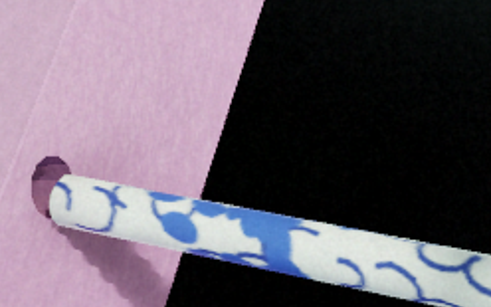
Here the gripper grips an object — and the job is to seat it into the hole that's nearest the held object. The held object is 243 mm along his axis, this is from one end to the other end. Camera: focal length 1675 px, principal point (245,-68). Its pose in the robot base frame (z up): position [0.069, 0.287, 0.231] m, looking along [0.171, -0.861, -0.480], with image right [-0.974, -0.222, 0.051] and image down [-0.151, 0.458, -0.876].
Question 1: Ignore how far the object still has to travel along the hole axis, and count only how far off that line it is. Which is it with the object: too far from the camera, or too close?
Too far from the camera, 1 mm.
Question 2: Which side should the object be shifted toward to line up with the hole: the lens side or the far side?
the lens side
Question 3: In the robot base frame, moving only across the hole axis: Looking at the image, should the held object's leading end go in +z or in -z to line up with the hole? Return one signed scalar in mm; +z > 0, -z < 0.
2
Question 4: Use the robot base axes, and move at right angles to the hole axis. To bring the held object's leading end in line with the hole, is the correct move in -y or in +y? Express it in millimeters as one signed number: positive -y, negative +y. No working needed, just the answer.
0
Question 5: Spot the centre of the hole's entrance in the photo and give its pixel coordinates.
(52,187)
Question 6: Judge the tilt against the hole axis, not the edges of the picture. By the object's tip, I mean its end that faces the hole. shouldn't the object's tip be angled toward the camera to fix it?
no
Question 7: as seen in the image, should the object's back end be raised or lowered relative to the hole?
it should be raised.
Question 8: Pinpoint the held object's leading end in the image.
(60,199)
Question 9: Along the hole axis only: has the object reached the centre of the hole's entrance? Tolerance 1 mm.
yes
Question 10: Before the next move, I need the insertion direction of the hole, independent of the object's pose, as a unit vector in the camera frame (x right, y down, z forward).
[-0.81, 0.12, 0.58]
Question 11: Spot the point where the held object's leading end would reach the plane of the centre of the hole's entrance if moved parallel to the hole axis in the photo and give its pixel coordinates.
(57,199)
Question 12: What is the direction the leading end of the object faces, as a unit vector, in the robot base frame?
[0.94, -0.28, -0.21]
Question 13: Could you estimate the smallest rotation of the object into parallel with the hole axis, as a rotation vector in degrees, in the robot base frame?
[4, 12, 0]
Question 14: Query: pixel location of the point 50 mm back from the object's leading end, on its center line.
(384,264)
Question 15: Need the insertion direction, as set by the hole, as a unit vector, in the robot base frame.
[0.87, -0.27, -0.42]
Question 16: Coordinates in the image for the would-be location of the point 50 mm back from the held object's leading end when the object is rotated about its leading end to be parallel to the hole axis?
(364,188)
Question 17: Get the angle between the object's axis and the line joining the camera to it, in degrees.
54.9°
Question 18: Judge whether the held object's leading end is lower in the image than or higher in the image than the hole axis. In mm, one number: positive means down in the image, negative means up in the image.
2
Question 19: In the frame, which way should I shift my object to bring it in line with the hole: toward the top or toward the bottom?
top
